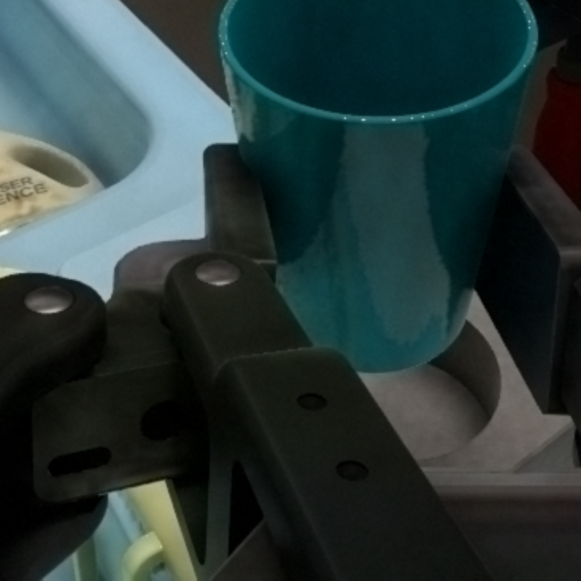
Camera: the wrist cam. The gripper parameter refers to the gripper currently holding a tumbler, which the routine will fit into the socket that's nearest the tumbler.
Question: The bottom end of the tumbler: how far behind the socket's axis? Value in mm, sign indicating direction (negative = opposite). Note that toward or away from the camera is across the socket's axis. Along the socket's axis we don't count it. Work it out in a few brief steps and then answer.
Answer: Lower end at [367, 297], socket at [394, 370]
Gap along the axis ≈ 28.7 mm
Pushed straight in, it lands at [365, 409]
Its miss has a component of 41.0 px toward the viewer
Scale that way ≈ 4.66 px/mm
Offset = 41.0 / 4.66 = 8.8 mm
=> -8.8
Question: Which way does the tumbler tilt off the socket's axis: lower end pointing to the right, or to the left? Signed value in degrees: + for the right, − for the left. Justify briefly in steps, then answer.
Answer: Lower end at [367, 297]
50 mm back along its center line: [373, 41]
If it were straight, that would be at [372, 40]
The difference has a component of 1.5 px to the right
At about 7.7 px/mm, that's 1.5 / 7.7 = 0.2 mm
Its back end leans asin(0.2 / 50) = 0° that way
=> 0
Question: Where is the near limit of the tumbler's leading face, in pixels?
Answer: [363, 376]
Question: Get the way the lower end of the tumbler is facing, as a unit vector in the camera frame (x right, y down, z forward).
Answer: [0.10, 0.79, 0.60]
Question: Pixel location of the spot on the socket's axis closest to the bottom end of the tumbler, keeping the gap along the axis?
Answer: [398, 258]
